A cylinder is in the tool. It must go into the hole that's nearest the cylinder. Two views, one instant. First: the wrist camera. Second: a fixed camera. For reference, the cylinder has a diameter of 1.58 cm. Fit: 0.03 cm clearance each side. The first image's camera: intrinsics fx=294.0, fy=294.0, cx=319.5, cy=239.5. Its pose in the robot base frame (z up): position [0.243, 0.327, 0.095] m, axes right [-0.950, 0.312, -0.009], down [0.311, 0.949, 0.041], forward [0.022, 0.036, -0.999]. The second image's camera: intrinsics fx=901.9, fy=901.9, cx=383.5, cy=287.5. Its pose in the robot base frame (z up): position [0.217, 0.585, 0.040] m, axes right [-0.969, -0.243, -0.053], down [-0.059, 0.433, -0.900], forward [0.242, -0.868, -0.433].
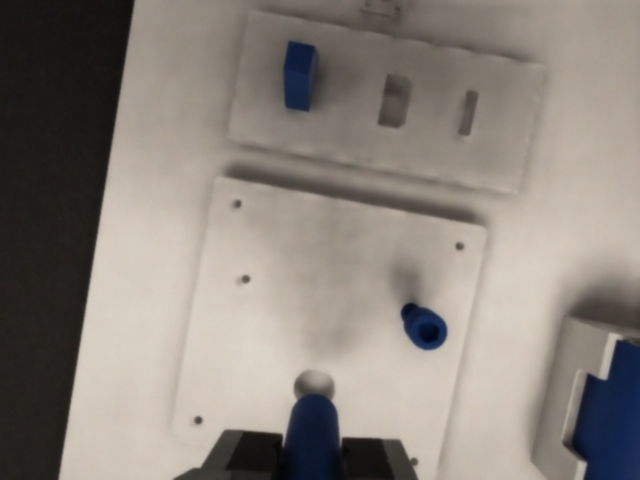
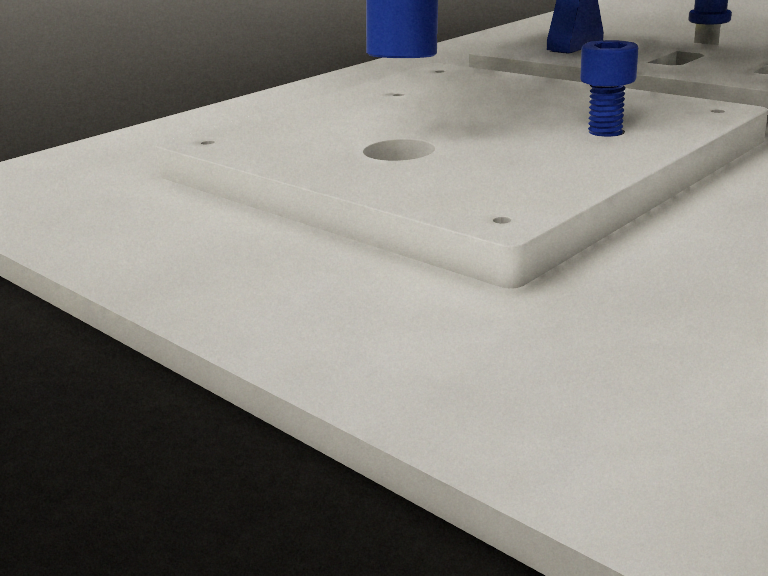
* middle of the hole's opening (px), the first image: (314, 388)
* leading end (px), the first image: (314, 417)
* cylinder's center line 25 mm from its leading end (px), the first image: (310, 470)
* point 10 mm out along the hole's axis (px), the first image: (313, 403)
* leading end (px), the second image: (401, 55)
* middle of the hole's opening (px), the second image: (399, 149)
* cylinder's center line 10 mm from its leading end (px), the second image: (402, 8)
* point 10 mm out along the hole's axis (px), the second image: (397, 106)
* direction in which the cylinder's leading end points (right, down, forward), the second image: [-0.01, 0.94, 0.34]
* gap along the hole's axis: 21.3 mm
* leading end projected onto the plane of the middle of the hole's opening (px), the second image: (405, 146)
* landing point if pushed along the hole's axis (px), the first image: (315, 383)
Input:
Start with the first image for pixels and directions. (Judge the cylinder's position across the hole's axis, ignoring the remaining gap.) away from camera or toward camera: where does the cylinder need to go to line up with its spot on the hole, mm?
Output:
away from camera, 2.1 mm
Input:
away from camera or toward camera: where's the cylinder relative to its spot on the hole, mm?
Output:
toward camera, 2.1 mm
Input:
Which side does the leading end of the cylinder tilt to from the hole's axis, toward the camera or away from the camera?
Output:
away
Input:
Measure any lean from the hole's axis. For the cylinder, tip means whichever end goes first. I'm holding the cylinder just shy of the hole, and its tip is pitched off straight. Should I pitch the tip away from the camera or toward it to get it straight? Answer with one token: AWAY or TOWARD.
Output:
TOWARD
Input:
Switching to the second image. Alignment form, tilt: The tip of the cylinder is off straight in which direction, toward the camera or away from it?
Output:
The tip is off straight by 6.2° toward the camera.
